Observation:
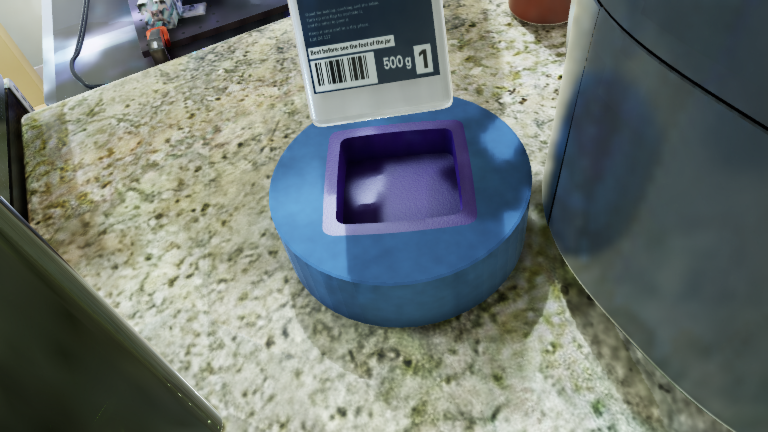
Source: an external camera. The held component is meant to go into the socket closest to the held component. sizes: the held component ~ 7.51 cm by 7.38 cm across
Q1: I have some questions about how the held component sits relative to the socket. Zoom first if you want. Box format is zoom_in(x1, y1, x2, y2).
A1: zoom_in(230, 0, 590, 360)
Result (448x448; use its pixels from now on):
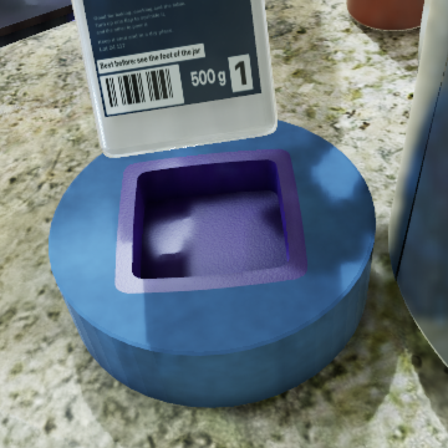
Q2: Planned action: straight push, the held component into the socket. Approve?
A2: No. Swing the held component's back end 32° toward the viewer, pivoting on its lower end. Move the held component 0.13 cm to the right and 0.52 cm toward the viewer. Then push it straight in.
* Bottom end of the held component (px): (193, 136)
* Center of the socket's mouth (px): (207, 215)
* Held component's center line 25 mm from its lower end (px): (184, 78)
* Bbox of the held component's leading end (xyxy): [102, 115, 277, 160]
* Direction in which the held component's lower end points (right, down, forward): [0.15, 0.94, 0.31]
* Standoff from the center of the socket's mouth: 4.66 cm
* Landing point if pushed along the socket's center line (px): (204, 208)
